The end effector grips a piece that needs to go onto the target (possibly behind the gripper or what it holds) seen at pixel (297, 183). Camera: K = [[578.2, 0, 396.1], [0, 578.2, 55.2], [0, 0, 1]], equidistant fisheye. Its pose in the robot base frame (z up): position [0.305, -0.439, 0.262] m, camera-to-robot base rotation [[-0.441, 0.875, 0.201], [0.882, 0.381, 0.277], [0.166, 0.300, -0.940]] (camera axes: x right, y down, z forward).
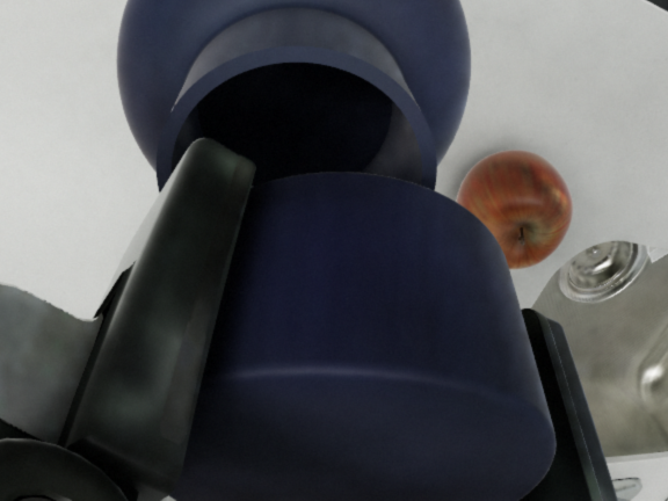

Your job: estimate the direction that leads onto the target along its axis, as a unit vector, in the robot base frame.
[0.00, 0.00, -1.00]
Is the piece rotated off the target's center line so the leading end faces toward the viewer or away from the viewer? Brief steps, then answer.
If it were straight, the piece would be seen about 42° from end-on
It's seen about 48° from end-on
Its tail end leans 48 - 42 = 6° away from the viewer, so its leading end points toward the viewer
Answer: toward
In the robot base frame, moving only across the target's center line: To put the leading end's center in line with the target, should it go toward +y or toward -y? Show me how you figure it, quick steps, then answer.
Move to the right ≈ -4.5 mm, along [-0.45, 0.89, 0.00]
Move away from the viewer ≈ -13.5 mm, along [0.89, 0.45, 0.00]
y: -4.5 × 0.89 + -13.5 × 0.45 = -10.1 mm
Answer: -y
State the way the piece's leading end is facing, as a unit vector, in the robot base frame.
[-0.14, 0.05, -0.99]
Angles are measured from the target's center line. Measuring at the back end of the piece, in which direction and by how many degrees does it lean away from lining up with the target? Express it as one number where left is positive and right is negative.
+7°
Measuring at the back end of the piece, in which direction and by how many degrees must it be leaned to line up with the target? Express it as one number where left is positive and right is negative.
-7°
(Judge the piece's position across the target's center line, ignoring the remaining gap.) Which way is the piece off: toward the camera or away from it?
Away from the camera, 13.5 mm.
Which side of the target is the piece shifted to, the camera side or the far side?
The far side, 13.5 mm.
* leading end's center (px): [343, 300]
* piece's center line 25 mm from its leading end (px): [340, 475]
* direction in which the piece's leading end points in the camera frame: [-0.05, -0.40, 0.91]
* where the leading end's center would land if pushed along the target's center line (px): [338, 263]
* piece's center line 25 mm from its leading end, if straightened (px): [368, 462]
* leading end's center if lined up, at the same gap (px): [298, 217]
